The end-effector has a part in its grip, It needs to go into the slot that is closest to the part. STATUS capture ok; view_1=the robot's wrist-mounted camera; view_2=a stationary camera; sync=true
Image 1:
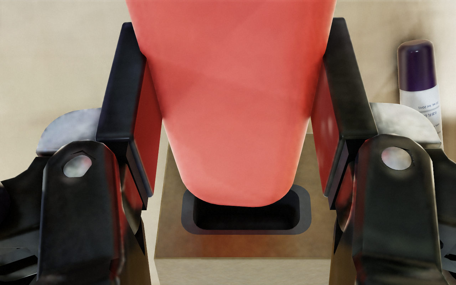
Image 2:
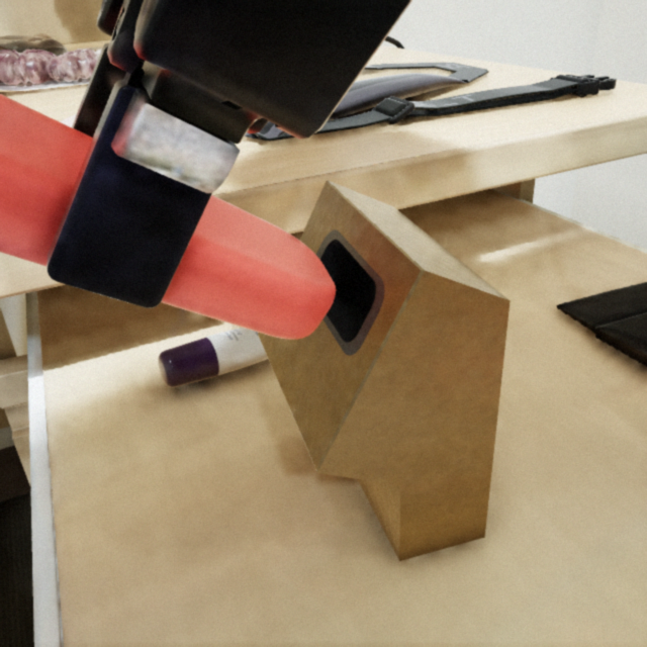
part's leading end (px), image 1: [238, 190]
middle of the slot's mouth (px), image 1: [247, 208]
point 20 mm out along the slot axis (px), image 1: [249, 173]
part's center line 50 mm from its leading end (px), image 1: [234, 90]
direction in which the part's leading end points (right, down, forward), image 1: [0.04, 0.61, 0.79]
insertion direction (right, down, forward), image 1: [-0.01, 0.68, 0.73]
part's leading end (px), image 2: [317, 295]
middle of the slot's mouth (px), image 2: [340, 286]
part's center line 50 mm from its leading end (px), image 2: [137, 223]
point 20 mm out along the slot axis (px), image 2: [274, 266]
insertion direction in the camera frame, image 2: [0.86, 0.24, 0.44]
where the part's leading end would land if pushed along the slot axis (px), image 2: [339, 301]
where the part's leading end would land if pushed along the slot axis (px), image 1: [238, 201]
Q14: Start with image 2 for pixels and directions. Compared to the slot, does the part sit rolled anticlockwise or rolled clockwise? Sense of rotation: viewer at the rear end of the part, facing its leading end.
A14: clockwise
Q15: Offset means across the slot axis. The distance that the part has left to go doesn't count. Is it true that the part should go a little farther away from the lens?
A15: Yes
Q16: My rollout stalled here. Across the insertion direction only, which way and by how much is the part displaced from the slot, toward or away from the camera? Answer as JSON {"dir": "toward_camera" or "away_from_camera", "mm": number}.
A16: {"dir": "toward_camera", "mm": 2.1}
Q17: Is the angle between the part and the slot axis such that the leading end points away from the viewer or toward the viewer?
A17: away
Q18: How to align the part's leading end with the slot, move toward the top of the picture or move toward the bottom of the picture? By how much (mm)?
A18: up, 3.9 mm
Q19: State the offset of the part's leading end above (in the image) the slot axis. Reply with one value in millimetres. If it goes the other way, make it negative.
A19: -3.9
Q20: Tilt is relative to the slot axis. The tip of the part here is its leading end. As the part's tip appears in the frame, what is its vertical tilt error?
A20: Tip tilted down
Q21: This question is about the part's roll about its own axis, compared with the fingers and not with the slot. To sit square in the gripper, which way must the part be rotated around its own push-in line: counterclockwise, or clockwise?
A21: It must be rotated counterclockwise, by 5 degrees.
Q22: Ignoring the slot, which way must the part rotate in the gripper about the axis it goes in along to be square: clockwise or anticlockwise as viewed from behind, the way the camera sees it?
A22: anticlockwise
